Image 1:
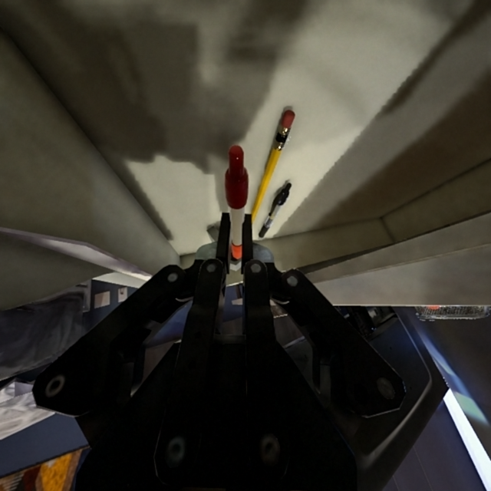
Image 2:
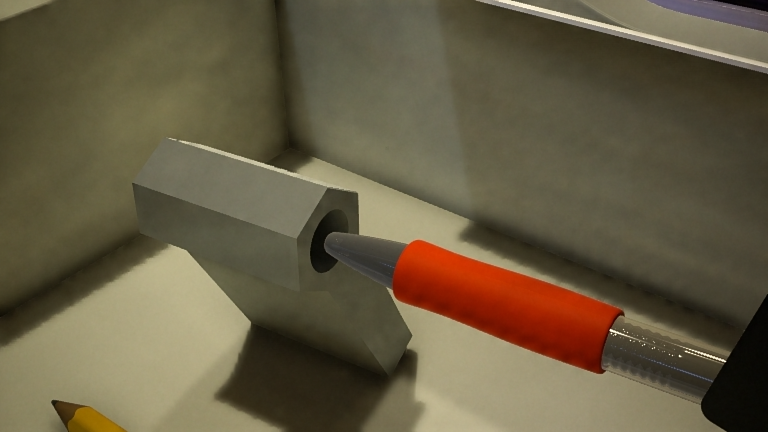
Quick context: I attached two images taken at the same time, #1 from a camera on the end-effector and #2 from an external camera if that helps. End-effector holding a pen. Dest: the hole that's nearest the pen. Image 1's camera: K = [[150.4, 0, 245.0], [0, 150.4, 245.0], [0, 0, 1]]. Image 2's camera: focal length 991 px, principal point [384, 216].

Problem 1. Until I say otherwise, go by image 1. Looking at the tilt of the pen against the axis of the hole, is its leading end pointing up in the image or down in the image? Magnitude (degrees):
Down, 1 deg
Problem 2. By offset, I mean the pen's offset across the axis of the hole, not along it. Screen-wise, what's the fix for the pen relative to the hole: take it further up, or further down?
Take it further up on the screen.
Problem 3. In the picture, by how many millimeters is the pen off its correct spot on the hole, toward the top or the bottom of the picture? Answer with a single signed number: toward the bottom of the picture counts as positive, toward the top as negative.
+2.0 mm
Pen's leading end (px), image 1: [237, 257]
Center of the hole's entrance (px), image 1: [234, 256]
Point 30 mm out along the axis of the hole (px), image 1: [233, 249]
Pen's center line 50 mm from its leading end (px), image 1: [237, 243]
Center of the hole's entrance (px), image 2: [329, 241]
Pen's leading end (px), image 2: [329, 241]
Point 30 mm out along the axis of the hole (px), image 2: [467, 287]
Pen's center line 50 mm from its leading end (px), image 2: [580, 330]
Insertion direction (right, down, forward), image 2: [-0.84, -0.26, 0.47]
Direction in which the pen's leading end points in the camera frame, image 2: [-0.84, -0.28, 0.46]
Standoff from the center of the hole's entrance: 2.8 mm
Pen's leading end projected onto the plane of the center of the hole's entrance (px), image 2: [317, 237]
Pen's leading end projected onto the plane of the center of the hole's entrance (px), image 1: [237, 258]
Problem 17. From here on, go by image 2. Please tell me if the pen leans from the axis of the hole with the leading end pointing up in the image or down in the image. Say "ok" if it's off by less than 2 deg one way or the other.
ok
